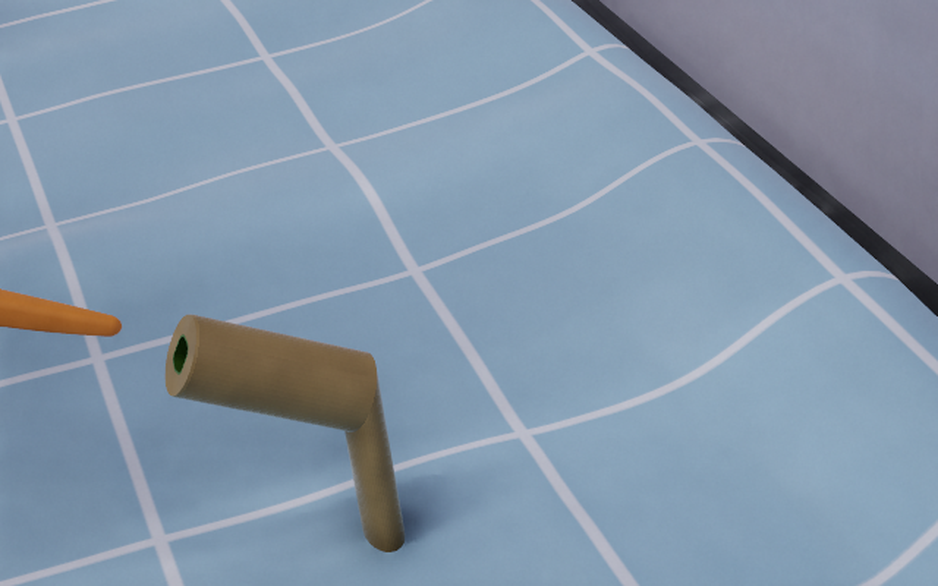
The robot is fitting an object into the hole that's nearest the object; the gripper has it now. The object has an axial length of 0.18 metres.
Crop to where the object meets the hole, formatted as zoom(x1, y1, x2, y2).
zoom(0, 120, 320, 440)
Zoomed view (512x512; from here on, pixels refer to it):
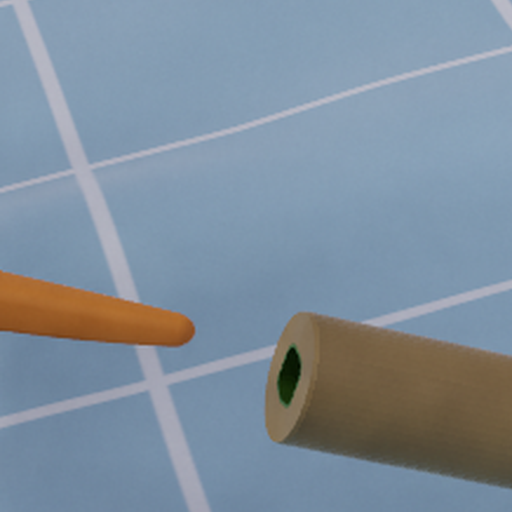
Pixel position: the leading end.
(195, 333)
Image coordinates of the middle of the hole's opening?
(289, 376)
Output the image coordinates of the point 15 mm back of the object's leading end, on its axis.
(67, 310)
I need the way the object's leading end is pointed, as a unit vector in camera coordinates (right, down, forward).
[0.95, 0.18, 0.25]
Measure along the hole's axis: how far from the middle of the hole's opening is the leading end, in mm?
12.4 mm
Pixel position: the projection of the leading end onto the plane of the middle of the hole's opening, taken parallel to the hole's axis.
(293, 354)
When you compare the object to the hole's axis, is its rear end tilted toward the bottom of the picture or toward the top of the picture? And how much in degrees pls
2° down
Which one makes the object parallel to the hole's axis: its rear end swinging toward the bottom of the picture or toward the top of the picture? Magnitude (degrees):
2° up
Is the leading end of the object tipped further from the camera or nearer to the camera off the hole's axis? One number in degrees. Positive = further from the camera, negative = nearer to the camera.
-12
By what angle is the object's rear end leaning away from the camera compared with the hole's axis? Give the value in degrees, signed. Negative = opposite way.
12
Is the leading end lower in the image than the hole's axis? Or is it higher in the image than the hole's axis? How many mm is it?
2.7 mm higher
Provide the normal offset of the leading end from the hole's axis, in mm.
2.7
